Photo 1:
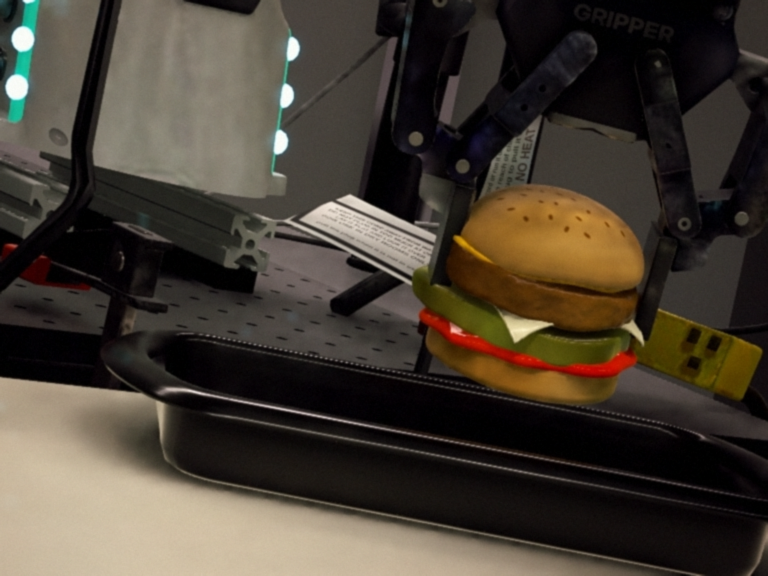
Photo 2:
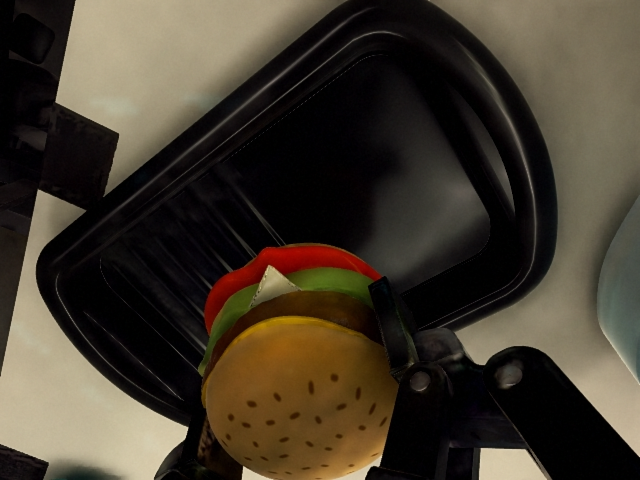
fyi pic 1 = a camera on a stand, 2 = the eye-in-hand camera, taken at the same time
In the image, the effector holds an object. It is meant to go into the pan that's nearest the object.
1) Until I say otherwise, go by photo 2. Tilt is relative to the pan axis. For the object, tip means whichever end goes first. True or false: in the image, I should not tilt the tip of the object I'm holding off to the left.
True

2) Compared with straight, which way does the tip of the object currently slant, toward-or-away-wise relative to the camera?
Toward the camera

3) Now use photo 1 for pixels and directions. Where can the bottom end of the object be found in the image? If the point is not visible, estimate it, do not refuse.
(518, 368)

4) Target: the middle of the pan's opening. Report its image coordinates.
(463, 412)

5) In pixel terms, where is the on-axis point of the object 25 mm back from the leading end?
(536, 302)

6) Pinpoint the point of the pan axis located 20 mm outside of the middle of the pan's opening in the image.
(475, 358)

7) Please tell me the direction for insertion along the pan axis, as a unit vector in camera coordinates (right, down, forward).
[-0.21, 0.97, 0.10]

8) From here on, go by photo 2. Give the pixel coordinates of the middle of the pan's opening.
(275, 280)

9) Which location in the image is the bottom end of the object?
(307, 307)

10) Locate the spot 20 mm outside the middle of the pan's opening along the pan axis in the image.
(267, 303)

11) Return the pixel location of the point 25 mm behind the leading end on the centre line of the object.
(309, 354)

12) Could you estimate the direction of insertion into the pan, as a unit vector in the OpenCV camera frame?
[0.06, -0.41, 0.91]

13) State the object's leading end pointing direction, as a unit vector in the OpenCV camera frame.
[-0.05, -0.54, 0.84]

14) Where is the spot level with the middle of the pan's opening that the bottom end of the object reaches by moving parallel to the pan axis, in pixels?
(311, 283)

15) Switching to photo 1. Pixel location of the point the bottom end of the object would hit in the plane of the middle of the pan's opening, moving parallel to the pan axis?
(505, 425)
